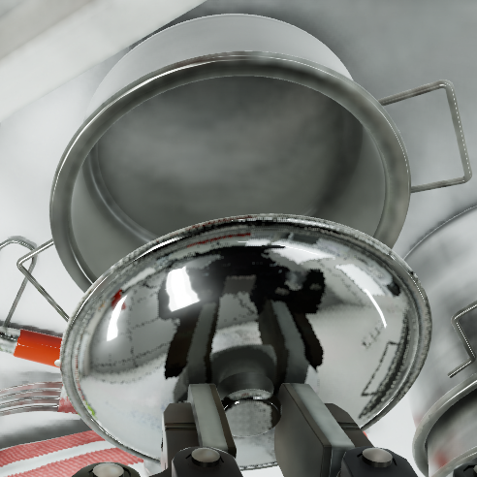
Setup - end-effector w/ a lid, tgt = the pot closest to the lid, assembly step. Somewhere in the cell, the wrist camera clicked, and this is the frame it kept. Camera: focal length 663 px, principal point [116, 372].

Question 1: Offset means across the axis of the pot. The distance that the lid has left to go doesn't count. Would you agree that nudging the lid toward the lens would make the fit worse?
No

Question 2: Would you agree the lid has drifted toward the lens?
No

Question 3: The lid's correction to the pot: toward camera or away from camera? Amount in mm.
Toward camera, 15.3 mm.

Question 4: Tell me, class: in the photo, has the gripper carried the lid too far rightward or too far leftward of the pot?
It has carried it too far rightward.

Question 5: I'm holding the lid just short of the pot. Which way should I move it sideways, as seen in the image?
Left.

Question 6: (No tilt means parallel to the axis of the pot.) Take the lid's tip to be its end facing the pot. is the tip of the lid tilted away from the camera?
yes

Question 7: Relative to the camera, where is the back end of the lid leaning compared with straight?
Toward the camera

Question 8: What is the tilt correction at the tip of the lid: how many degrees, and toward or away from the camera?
4.0° toward the camera

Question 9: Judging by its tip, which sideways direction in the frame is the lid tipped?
Left

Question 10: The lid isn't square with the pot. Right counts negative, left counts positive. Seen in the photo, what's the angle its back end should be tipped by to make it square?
3.1°

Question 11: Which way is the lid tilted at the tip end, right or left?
Left
